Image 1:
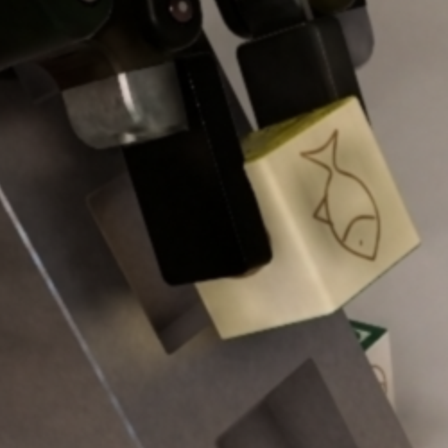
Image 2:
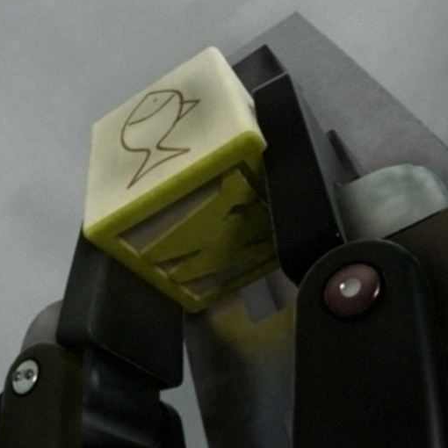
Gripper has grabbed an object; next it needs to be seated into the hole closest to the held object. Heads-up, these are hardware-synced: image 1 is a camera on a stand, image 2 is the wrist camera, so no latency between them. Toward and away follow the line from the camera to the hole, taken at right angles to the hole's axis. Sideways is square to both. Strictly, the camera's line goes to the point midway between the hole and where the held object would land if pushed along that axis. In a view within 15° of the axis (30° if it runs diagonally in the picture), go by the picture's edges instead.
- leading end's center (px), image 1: (234, 235)
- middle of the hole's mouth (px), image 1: (181, 239)
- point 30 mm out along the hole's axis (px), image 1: (293, 202)
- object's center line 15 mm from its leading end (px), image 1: (288, 220)
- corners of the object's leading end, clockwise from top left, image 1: (146, 193), (248, 133), (315, 274), (220, 342)
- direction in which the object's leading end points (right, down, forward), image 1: [-0.72, 0.14, 0.68]
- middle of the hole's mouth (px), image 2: (298, 217)
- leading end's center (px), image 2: (242, 223)
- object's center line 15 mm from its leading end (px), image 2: (202, 179)
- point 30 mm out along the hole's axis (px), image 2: (216, 115)
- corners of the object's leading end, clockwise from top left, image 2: (173, 208), (282, 143), (335, 241), (192, 316)
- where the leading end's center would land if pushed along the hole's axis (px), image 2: (246, 228)
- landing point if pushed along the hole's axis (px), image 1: (227, 238)

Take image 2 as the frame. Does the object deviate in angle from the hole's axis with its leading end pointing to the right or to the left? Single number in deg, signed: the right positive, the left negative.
-1

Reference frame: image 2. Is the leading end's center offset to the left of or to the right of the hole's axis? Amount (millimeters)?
9.0 mm left

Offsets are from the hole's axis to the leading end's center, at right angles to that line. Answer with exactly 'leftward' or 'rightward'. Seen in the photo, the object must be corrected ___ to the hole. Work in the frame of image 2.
rightward

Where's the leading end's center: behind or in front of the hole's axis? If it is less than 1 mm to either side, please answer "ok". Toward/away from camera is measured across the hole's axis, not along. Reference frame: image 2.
behind

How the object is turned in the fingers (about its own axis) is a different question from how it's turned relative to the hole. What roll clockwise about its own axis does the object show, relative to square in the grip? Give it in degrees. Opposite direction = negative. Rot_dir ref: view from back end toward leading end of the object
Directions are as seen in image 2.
-8

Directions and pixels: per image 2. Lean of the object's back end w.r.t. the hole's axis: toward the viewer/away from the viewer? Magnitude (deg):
1° away

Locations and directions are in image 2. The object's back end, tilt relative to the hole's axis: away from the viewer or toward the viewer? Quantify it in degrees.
1° away

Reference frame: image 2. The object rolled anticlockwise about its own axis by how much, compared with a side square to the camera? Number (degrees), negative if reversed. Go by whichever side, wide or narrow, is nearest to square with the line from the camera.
-18
